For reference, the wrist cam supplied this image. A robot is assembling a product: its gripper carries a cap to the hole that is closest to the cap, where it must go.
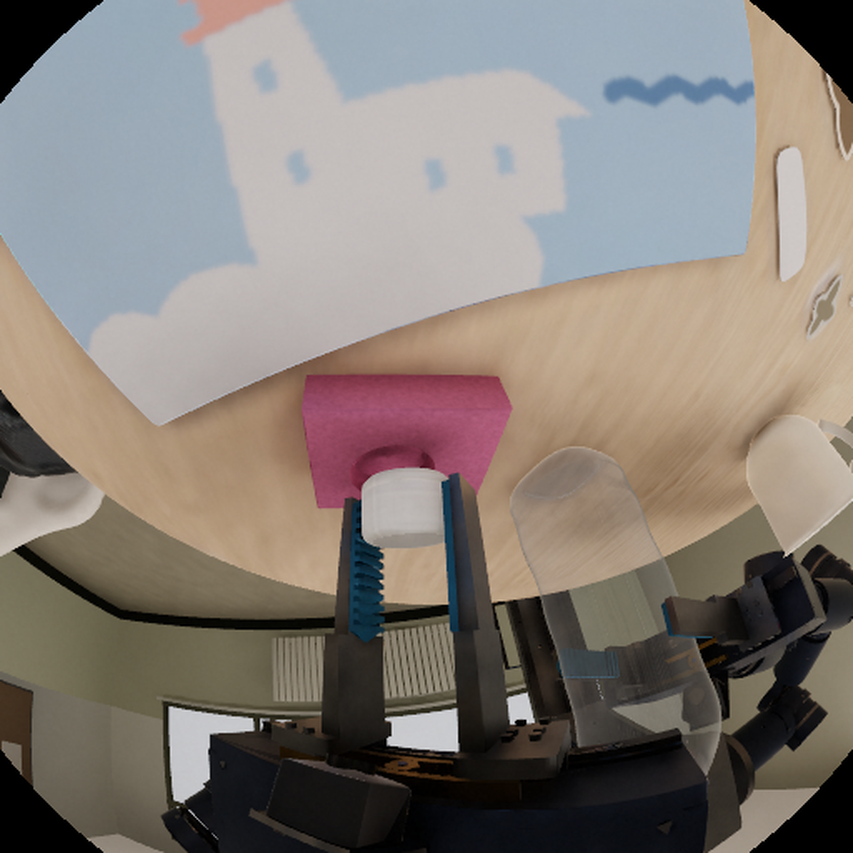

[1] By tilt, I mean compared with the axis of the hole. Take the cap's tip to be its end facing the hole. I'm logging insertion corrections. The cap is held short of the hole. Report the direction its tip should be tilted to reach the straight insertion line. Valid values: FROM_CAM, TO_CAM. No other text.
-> FROM_CAM
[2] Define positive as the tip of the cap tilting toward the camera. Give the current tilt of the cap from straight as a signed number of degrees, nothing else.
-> 15
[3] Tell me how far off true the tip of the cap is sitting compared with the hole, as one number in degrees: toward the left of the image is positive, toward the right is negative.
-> -5°
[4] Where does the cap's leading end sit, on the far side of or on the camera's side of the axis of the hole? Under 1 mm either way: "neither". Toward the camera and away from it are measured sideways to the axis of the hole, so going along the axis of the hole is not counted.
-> Camera's side
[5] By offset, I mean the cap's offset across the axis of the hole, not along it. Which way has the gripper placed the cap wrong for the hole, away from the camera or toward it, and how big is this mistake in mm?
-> Toward the camera, 10 mm.
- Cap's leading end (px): x=406, y=482
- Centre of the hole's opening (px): x=392, y=473
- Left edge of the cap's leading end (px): x=363, y=485
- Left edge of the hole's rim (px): x=350, y=479
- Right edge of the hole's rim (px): x=435, y=468
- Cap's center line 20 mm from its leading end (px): x=409, y=536
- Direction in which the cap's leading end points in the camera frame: [-0.07, -0.87, 0.48]
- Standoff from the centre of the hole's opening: 12 mm
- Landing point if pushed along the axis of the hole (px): x=402, y=456
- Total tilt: 15 deg
